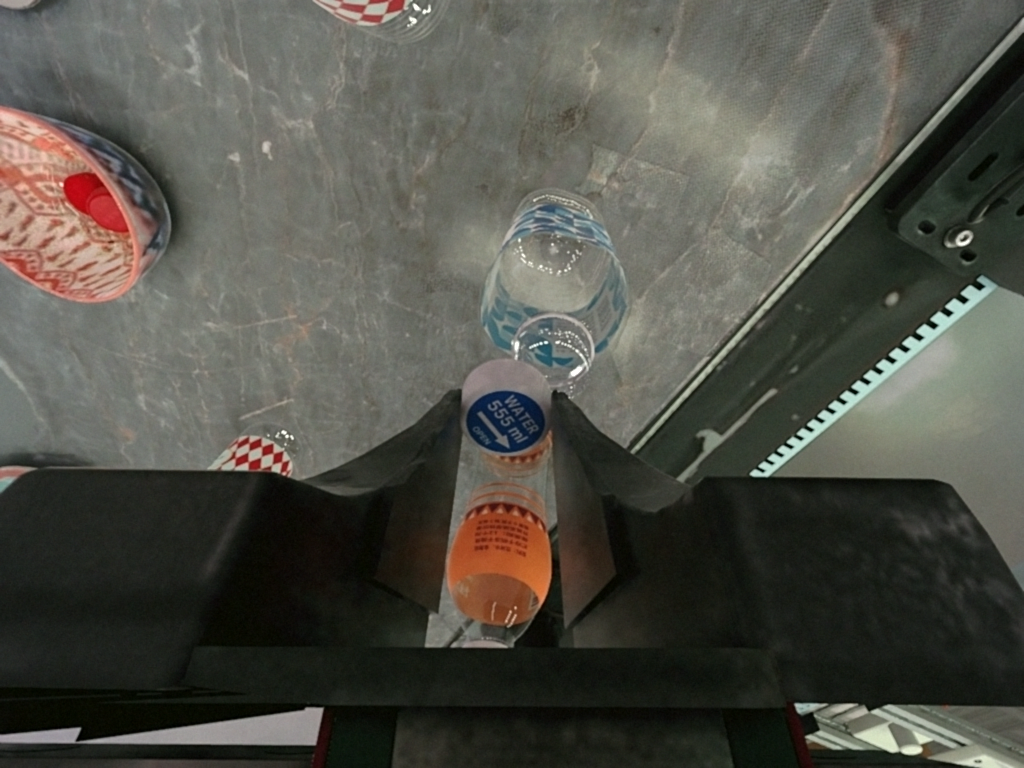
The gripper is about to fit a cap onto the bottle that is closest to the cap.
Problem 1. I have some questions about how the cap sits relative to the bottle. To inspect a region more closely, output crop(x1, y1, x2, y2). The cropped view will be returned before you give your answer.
crop(400, 240, 670, 510)
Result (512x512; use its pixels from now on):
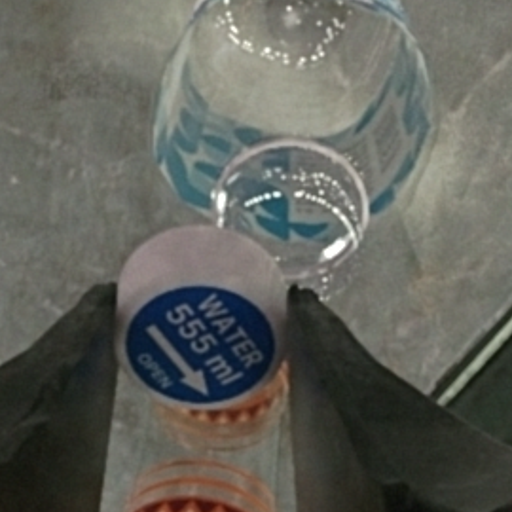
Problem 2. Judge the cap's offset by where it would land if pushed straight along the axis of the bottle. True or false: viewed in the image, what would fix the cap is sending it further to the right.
True
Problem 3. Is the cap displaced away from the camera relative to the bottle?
Yes
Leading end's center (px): (201, 297)
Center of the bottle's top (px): (288, 250)
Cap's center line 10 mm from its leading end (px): (200, 330)
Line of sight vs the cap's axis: 35 deg
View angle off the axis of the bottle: 31 deg
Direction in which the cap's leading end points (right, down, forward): [0.01, -0.54, 0.84]
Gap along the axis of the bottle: 2 mm
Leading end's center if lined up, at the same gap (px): (288, 257)
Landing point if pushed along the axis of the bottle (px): (203, 290)
